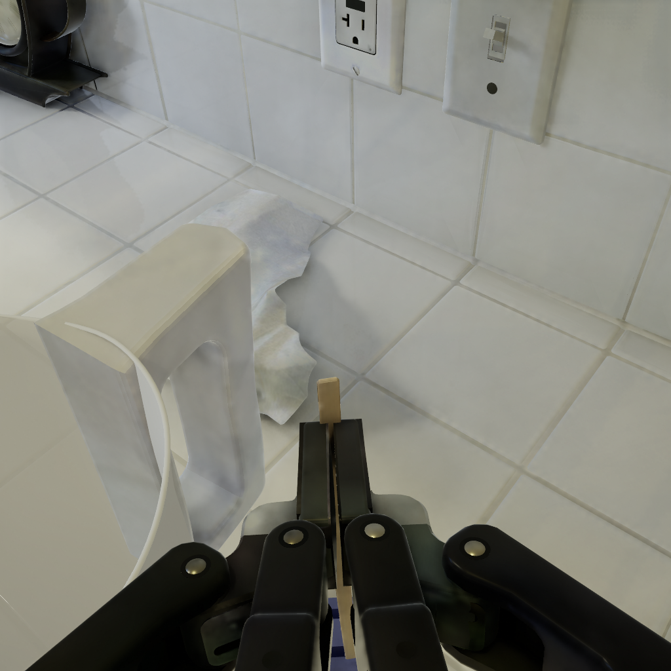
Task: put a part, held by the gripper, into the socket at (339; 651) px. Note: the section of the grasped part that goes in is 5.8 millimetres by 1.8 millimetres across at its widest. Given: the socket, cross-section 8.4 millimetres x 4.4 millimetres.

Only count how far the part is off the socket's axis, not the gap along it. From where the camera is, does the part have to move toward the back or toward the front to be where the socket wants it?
back

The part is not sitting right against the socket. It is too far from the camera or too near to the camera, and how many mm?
Too near to the camera, by 4.7 mm.

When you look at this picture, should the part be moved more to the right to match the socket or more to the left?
left
